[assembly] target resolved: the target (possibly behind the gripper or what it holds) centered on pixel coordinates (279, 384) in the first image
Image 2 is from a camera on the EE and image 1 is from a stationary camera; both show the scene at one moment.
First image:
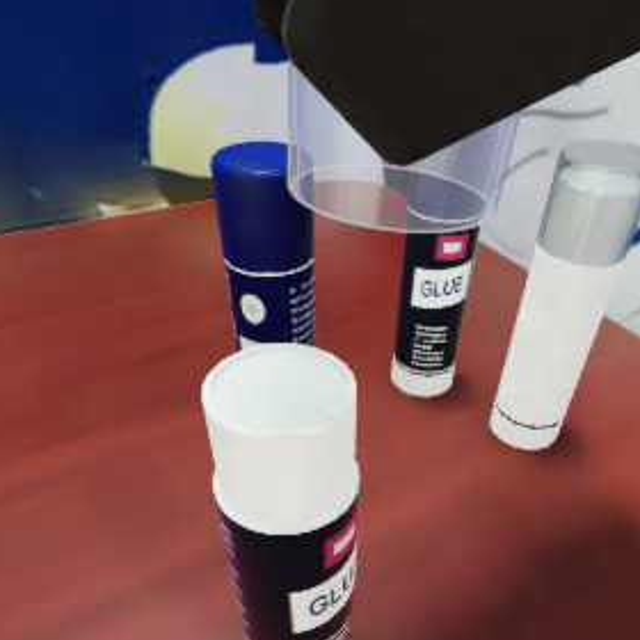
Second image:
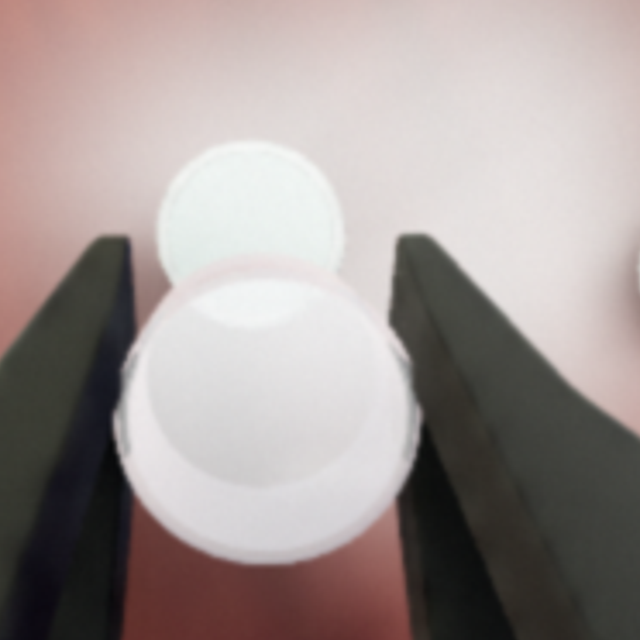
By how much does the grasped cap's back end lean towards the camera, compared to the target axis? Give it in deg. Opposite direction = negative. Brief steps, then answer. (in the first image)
Bottom at [391, 194]
10 mm back along its center line: [404, 97]
If it were straight, that would be at [399, 97]
The difference has a component of 1.1 px away from the camera
At about 2.42 px/mm, that's 1.1 / 2.42 = 0.5 mm
Its back end leans asin(0.5 / 10) = 3° that way, so its bottom points towards the camera
Answer: -3
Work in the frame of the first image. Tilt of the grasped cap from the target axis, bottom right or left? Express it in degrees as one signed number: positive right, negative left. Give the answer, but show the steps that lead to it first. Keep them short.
Bottom at [391, 194]
10 mm back along its center line: [404, 97]
If it were straight, that would be at [399, 97]
The difference has a component of 6.1 px right
At about 9.2 px/mm, that's 6.1 / 9.2 = 0.7 mm
Its back end leans asin(0.7 / 10) = 4° that way, so its bottom points left
Answer: -4
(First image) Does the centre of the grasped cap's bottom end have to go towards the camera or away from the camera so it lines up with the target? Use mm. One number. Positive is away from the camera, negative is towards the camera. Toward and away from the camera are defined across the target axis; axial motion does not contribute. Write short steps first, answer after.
Bottom at [391, 194], target at [279, 384]
Gap along the axis ≈ 25.3 mm
Pushed straight on, it lands at [379, 367]
Its miss has a component of 18.0 px away from the camera
Scale that way ≈ 4.02 px/mm
Offset = 18.0 / 4.02 = 4.5 mm
Answer: -4.5
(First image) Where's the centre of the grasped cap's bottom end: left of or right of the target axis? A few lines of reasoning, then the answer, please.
Bottom at [391, 194], target at [279, 384]
Gap along the axis ≈ 25.3 mm
Pushed straight on, it lands at [379, 367]
Its miss has a component of 99.2 px right
Scale that way ≈ 6.73 px/mm
Offset = 99.2 / 6.73 = 14.7 mm
Answer: right
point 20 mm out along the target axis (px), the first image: [269, 251]
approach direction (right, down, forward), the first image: [-0.03, 0.71, 0.70]
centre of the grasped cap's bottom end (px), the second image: [261, 376]
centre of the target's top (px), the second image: [250, 232]
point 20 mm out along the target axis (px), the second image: [246, 226]
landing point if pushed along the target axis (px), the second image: [264, 360]
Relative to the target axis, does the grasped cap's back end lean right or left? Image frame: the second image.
right
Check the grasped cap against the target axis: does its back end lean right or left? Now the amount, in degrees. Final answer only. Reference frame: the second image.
right, 2°
